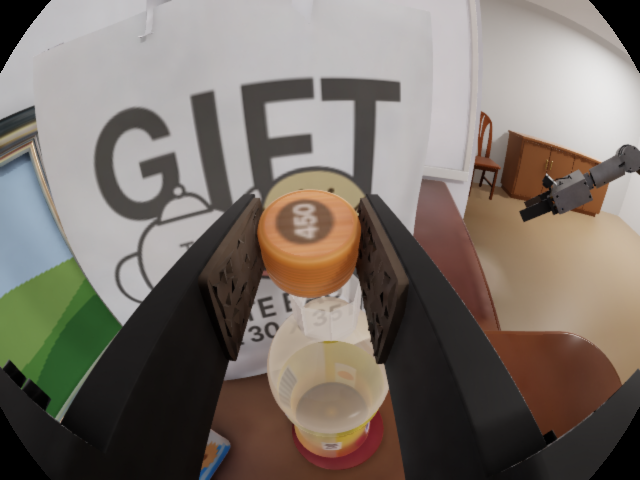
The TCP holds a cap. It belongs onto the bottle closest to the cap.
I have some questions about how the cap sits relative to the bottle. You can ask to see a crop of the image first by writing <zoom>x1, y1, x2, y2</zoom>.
<zoom>220, 160, 410, 350</zoom>
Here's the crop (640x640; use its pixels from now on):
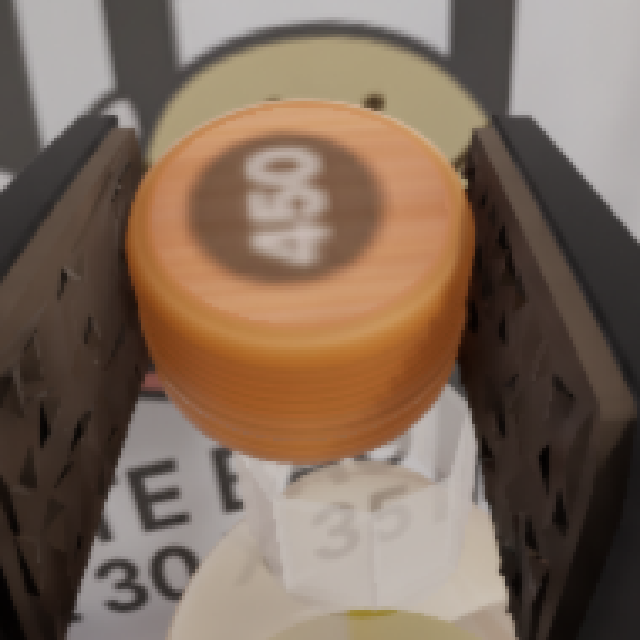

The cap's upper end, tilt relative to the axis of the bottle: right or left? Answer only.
right

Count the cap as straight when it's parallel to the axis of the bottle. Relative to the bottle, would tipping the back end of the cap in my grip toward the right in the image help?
No

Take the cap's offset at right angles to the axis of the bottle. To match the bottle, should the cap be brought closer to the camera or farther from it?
Closer

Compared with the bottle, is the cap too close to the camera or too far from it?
Too far

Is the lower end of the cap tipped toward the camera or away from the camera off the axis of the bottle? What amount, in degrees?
away, 18 degrees

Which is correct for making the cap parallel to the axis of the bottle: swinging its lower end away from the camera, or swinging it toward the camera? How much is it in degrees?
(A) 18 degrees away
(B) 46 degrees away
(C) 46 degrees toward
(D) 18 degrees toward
D
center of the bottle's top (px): [356, 429]
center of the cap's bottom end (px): [304, 327]
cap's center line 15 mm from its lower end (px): [300, 231]
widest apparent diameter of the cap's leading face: 305 px
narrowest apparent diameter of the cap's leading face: 251 px
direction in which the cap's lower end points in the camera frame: [0.00, 0.63, 0.78]
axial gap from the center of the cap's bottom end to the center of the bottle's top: 10.2 mm
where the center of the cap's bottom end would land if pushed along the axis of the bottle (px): [311, 401]
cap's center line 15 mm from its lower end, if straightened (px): [293, 199]
